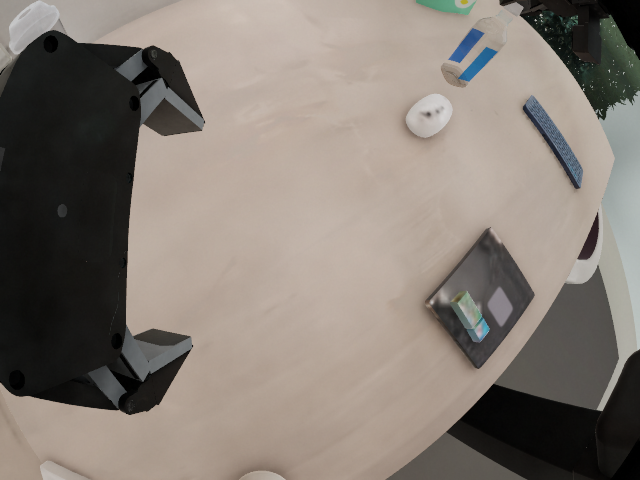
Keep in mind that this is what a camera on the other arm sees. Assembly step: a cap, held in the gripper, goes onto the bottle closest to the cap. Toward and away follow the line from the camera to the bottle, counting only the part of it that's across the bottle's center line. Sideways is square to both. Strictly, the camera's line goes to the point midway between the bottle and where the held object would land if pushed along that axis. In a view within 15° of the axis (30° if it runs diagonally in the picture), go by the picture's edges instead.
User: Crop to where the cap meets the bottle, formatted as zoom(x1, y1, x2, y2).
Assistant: zoom(460, 0, 560, 100)
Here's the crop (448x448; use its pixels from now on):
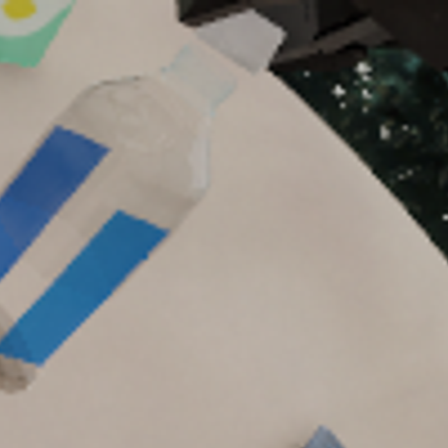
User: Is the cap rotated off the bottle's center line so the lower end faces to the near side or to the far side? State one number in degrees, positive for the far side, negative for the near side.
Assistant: -11
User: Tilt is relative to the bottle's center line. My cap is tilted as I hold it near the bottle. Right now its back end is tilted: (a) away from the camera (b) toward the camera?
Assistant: a
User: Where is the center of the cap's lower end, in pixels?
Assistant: (225, 55)
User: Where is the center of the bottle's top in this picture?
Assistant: (210, 66)
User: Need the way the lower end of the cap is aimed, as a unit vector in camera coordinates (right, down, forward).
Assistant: [-0.18, 0.43, 0.88]
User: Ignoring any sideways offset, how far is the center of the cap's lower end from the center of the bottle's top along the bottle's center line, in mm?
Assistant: 8.8 mm
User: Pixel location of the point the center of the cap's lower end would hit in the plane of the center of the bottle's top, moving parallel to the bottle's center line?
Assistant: (213, 68)
